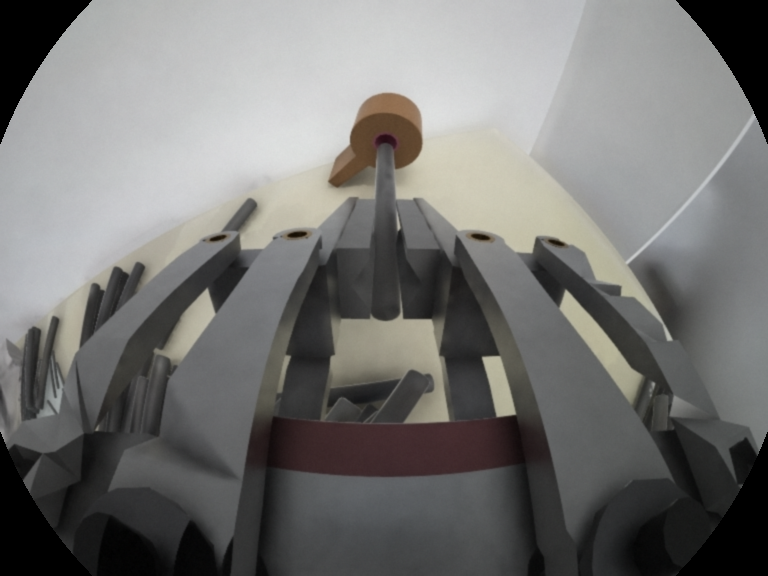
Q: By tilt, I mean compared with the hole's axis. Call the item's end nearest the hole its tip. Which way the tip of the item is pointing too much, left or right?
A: It points too much to the left.

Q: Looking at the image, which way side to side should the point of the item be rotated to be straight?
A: Right

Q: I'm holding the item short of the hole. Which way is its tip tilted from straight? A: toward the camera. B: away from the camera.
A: B
